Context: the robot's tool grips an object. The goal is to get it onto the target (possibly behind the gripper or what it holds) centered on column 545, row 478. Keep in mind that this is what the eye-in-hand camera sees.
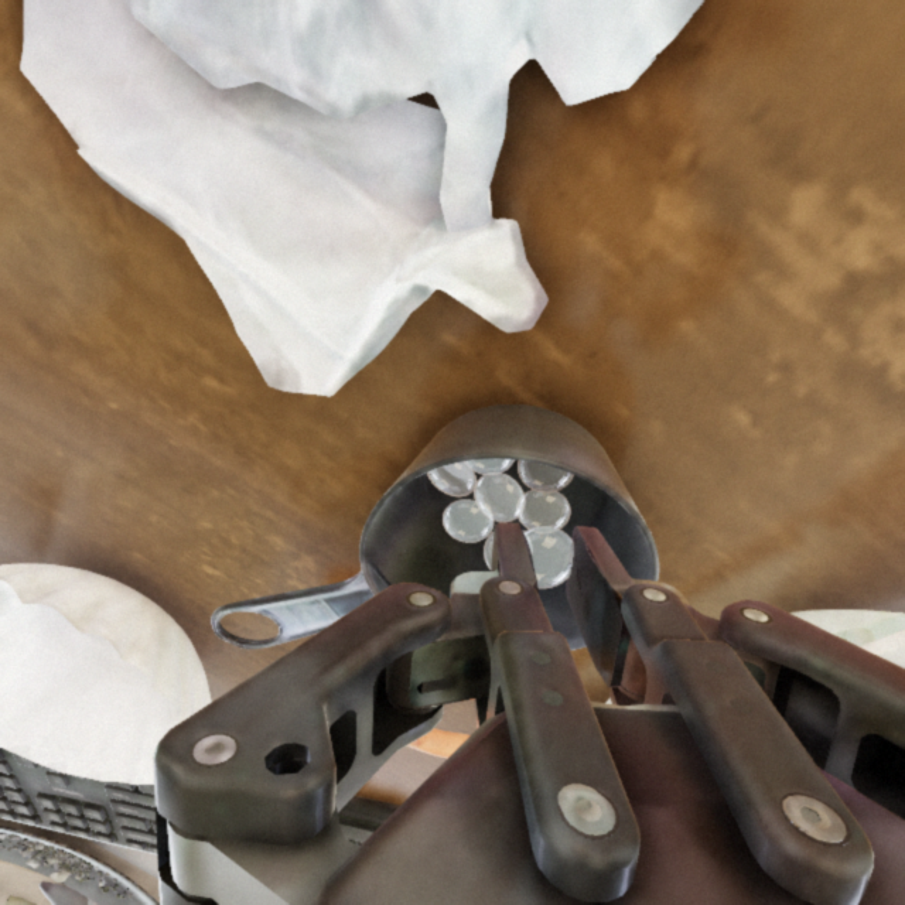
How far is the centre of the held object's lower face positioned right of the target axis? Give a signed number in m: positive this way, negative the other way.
0.000
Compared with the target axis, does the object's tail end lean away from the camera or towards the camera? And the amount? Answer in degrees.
15° towards
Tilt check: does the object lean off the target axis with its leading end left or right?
Left
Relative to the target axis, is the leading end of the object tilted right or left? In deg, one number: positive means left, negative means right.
+10
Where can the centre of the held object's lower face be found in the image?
(541, 551)
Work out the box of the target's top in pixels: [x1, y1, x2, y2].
[527, 465, 562, 491]
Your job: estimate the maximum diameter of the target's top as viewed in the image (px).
35
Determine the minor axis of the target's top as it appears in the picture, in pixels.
27
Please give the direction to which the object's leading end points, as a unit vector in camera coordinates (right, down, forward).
[0.00, -0.37, 0.93]
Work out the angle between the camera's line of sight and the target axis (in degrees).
39
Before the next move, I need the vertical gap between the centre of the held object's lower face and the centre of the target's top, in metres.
0.033
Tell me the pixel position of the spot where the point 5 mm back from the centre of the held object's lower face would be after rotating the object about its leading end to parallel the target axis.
(540, 564)
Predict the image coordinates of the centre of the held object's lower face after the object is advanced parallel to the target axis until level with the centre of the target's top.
(545, 479)
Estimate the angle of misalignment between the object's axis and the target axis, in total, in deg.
18
